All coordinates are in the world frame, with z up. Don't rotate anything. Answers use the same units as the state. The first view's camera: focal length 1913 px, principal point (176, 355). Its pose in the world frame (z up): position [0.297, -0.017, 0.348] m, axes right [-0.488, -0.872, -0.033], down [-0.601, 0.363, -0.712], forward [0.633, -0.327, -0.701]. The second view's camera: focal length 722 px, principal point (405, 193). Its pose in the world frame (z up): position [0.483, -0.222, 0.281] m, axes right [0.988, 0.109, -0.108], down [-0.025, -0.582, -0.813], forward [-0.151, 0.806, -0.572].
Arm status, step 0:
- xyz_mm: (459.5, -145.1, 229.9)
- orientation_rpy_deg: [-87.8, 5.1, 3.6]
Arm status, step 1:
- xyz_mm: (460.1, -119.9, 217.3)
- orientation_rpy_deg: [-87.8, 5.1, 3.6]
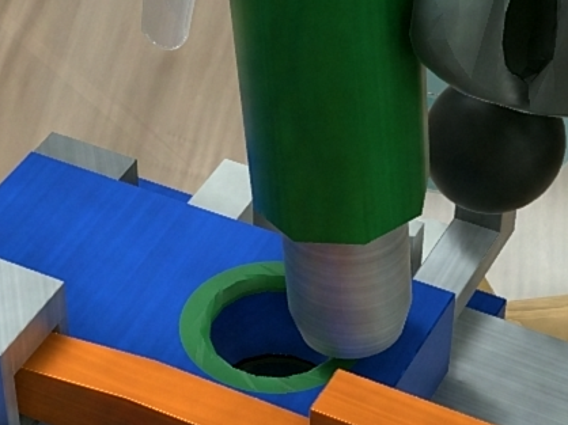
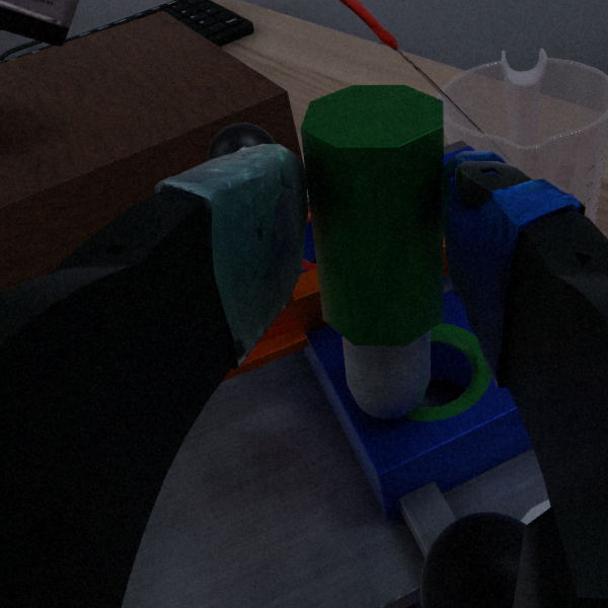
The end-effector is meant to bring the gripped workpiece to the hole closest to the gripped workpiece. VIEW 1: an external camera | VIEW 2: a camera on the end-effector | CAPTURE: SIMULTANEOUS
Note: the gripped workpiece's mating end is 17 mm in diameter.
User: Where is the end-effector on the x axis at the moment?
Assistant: 460.1 mm
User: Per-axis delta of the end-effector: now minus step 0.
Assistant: (0.6, 25.2, -12.6)
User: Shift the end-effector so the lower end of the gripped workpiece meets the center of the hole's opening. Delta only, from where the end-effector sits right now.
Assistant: (7.4, 8.1, -2.0)
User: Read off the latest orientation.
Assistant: [-87.8, 5.1, 3.6]
